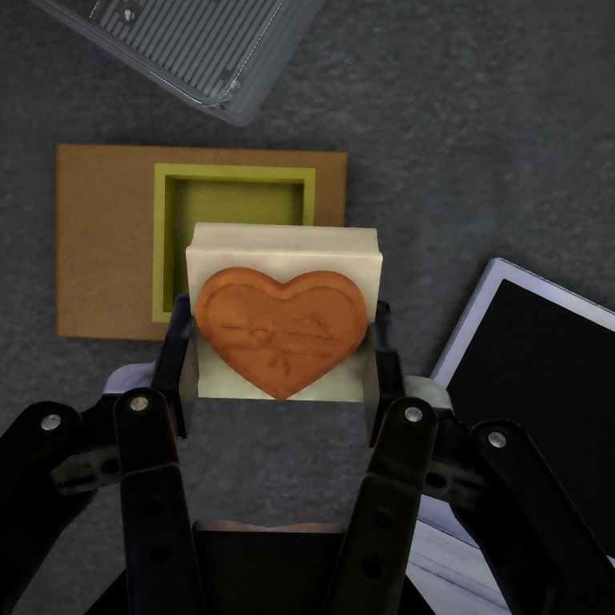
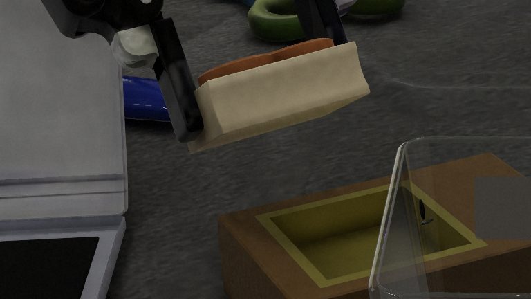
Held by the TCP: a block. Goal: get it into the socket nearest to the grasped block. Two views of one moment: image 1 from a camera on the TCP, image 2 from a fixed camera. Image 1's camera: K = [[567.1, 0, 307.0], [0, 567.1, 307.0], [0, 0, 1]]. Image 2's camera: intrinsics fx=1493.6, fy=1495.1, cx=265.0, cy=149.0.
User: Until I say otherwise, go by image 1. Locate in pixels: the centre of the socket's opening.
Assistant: (232, 246)

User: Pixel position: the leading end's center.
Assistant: (285, 299)

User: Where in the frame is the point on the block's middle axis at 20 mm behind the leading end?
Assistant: (282, 338)

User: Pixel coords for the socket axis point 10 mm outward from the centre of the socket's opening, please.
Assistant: (227, 245)

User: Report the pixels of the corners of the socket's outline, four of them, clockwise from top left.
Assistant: (165, 174), (304, 179), (299, 317), (162, 311)

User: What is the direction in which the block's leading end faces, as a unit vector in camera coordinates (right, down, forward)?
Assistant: [0.00, -0.55, 0.84]

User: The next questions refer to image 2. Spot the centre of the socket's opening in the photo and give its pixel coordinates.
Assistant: (367, 230)

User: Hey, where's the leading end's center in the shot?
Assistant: (277, 124)

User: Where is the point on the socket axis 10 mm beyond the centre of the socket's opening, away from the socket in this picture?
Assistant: (366, 203)

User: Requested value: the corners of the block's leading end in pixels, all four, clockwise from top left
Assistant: (189, 154), (223, 134), (371, 92), (324, 116)

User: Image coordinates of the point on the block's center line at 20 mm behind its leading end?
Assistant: (260, 67)

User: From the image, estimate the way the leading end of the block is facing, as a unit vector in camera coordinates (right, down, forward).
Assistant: [0.29, 0.96, -0.05]

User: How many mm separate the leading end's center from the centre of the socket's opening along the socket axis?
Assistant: 38.1 mm

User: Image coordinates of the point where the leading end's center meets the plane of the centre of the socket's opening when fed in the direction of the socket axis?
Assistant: (285, 226)

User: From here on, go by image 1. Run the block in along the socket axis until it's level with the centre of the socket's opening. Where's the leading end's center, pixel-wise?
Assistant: (293, 292)

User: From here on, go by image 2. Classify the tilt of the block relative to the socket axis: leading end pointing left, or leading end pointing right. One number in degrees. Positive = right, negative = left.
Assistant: 13

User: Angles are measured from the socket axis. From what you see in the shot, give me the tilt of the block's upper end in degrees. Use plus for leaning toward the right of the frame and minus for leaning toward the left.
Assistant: -13°

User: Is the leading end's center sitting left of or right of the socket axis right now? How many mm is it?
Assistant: left, 27.9 mm

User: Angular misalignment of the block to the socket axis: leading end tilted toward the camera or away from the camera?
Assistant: toward

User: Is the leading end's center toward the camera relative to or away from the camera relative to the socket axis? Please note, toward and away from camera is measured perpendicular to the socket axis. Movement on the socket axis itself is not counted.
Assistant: away

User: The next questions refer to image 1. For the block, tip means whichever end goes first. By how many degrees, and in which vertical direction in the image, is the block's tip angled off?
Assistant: 28° up

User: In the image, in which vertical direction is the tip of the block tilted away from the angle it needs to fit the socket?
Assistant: Up
